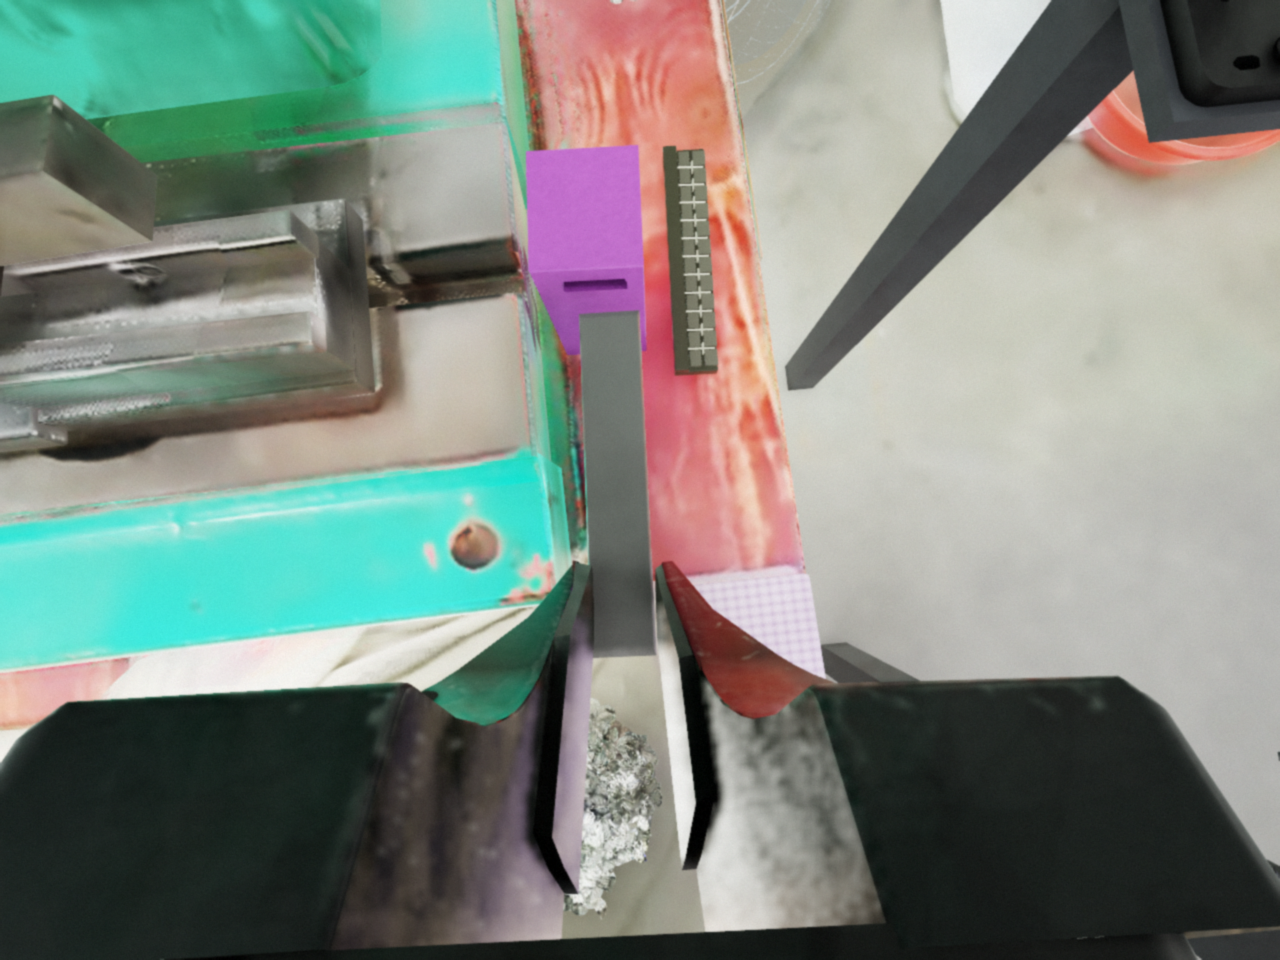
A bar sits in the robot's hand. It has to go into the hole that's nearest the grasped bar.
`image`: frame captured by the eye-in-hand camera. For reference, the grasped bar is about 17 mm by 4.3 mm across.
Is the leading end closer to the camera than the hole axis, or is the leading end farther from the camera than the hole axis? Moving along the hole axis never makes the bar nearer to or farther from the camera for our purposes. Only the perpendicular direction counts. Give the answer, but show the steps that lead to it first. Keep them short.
Leading end at (609, 313), hole at (594, 285)
Gap along the axis ≈ 12.4 mm
Pushed straight in, it lands at (607, 271)
Its miss has a component of 14.0 px closer to the camera
Scale that way ≈ 1.59 px/mm
Offset = 14.0 / 1.59 = 8.8 mm
So: closer

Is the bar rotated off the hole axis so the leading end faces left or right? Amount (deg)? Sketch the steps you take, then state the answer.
Leading end at (609, 313)
50 mm back along its center line: (616, 489)
If it were straight, that would be at (616, 489)
The difference has a component of 0.8 px right
At about 3.68 px/mm, that's 0.8 / 3.68 = 0.2 mm
Its back end leans asin(0.2 / 50) = 0° that way
So: 0 degrees

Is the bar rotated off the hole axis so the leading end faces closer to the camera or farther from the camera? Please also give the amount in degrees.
1 degree farther

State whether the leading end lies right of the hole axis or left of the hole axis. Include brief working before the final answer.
Leading end at (609, 313), hole at (594, 285)
Gap along the axis ≈ 12.4 mm
Pushed straight in, it lands at (607, 271)
Its miss has a component of 13.5 px right
Scale that way ≈ 3.43 px/mm
Offset = 13.5 / 3.43 = 3.9 mm
So: right

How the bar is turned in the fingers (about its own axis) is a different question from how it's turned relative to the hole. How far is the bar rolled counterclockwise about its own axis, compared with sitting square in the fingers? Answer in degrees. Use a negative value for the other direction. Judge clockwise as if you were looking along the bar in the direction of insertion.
4

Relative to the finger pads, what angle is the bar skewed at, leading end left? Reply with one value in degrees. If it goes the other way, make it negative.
1
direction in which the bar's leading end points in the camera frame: [-0.05, -0.99, 0.13]
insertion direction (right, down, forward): [-0.04, -0.99, 0.11]
